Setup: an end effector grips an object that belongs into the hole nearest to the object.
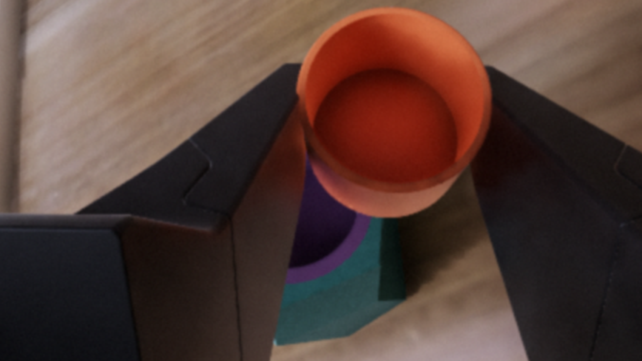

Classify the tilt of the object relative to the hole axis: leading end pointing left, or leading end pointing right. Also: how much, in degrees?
0°
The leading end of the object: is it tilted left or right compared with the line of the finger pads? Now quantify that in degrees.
1° right
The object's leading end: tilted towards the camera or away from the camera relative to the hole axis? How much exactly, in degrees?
17° away
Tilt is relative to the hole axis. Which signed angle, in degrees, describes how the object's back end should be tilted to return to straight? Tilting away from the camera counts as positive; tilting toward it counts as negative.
+17°
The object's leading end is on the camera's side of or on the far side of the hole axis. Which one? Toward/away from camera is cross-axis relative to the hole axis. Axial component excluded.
Camera's side
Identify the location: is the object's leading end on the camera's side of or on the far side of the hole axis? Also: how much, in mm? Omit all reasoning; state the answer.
6.6 mm to the camera's side
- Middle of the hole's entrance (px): (288, 198)
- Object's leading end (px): (383, 138)
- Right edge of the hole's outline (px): (358, 195)
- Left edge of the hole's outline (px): (219, 202)
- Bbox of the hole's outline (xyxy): [219, 138, 358, 268]
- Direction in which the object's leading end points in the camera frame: [0.03, 0.44, 0.90]
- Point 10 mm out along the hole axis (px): (285, 176)
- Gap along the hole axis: 34.1 mm
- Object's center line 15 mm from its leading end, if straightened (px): (387, 89)
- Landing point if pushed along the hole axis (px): (378, 221)
